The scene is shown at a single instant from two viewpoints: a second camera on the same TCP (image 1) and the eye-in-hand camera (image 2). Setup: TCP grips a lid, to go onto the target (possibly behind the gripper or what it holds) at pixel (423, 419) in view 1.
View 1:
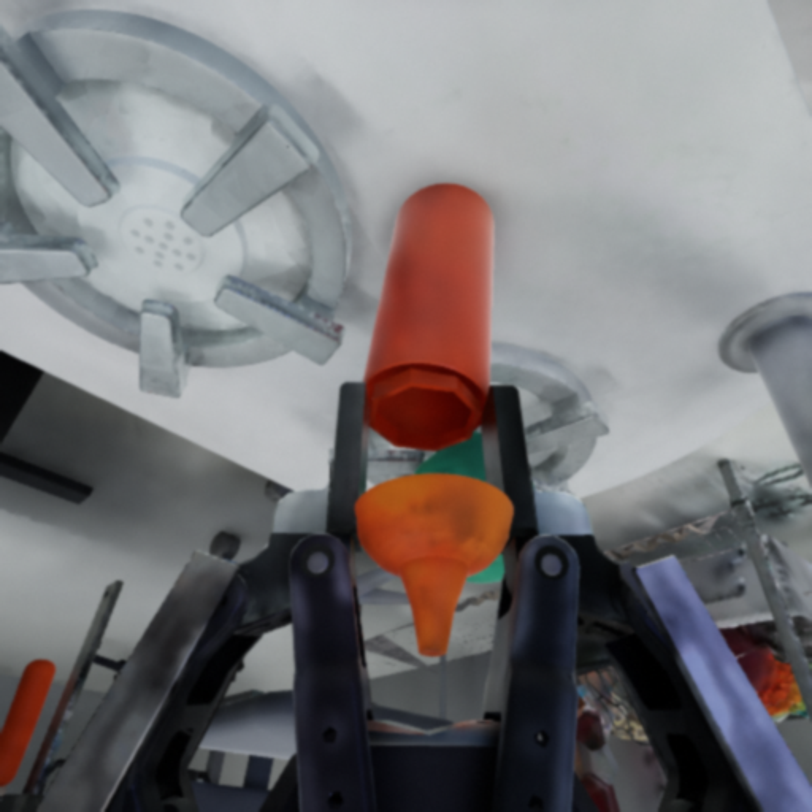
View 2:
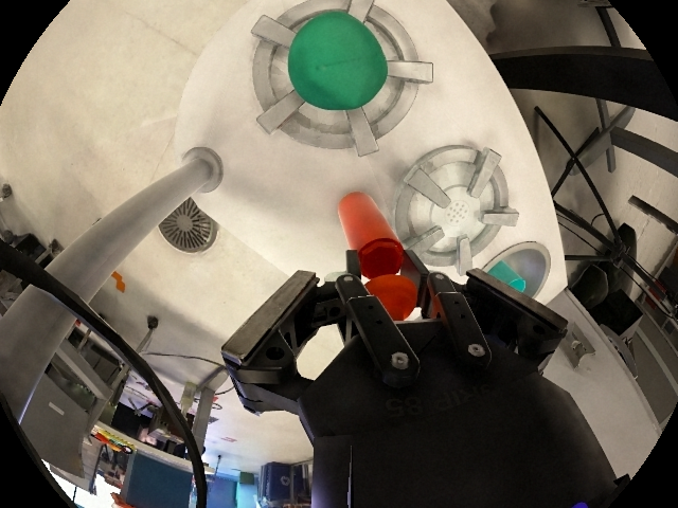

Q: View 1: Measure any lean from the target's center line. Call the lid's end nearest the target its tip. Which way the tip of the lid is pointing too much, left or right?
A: It points too much to the left.
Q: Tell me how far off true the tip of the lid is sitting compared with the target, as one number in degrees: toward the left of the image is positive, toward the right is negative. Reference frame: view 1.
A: 3°
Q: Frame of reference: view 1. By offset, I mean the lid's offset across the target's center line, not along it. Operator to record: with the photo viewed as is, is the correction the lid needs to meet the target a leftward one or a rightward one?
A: Leftward
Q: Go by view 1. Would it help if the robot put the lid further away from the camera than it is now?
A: Yes
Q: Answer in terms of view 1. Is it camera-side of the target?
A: Yes.
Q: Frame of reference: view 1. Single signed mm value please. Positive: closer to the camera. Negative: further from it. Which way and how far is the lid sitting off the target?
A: 3.1
